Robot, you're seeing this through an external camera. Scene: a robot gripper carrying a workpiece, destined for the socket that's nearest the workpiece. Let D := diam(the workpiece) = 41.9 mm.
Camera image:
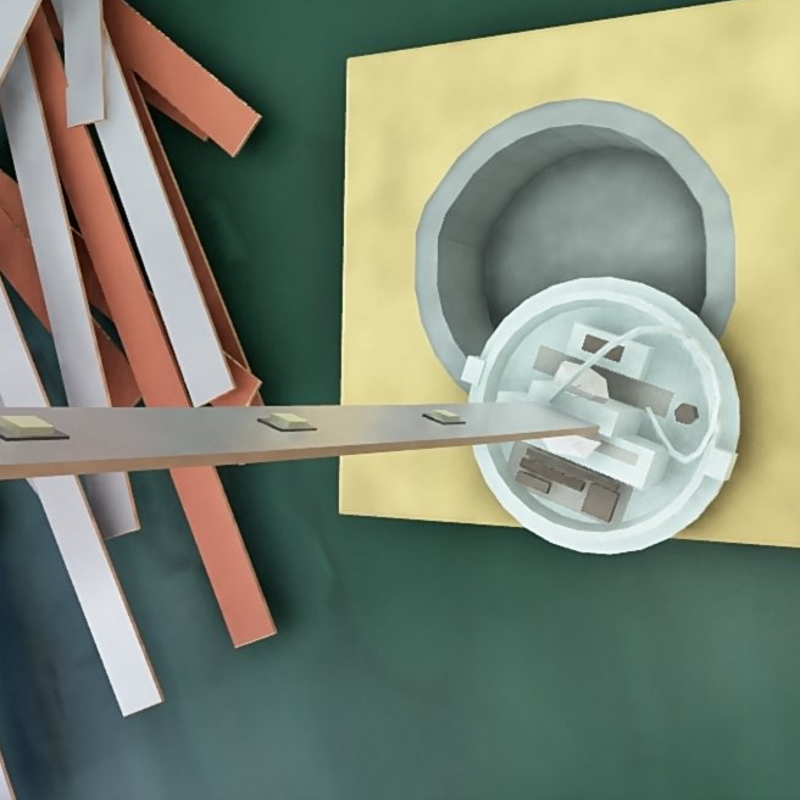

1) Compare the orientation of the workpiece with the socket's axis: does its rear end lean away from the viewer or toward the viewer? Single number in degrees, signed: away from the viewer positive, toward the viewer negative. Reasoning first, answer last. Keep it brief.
If it were straight, the workpiece would be seen about 18° from end-on
It's seen about 18° from end-on
Its rear end leans 18 - 18 = 0°
=> 0

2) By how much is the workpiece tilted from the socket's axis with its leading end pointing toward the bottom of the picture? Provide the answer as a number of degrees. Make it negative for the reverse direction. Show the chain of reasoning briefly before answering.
Leading end at [600, 414]
50 mm back along its center line: [470, 420]
If it were straight, that would be at [465, 413]
The difference has a component of 5.2 px toward the bottom of the picture
At about 8.39 px/mm, that's 5.2 / 8.39 = 0.6 mm
Its rear end leans asin(0.6 / 50) = 1° that way, so its leading end points toward the top of the picture
=> -1

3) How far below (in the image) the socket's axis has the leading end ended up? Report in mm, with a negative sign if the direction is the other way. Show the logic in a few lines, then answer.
Leading end at [600, 414], socket at [563, 264]
Gap along the axis ≈ 3.1 mm
Pushed straight in, it lands at [606, 414]
Its miss has a component of 140.9 px toward the bottom of the picture
Scale that way ≈ 6.3 px/mm
Offset = 140.9 / 6.3 = 22.4 mm
=> 22.4

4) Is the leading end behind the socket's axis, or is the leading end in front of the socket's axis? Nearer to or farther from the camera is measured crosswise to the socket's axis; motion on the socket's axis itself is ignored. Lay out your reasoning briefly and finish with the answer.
Leading end at [600, 414], socket at [563, 264]
Gap along the axis ≈ 3.1 mm
Pushed straight in, it lands at [606, 414]
Its miss has a component of 67.6 px toward the viewer
Scale that way ≈ 6.07 px/mm
Offset = 67.6 / 6.07 = 11.1 mm
=> In front

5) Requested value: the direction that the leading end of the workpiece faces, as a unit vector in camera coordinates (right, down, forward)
[0.50, 0.04, 0.86]

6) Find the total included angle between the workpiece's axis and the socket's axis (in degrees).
1°
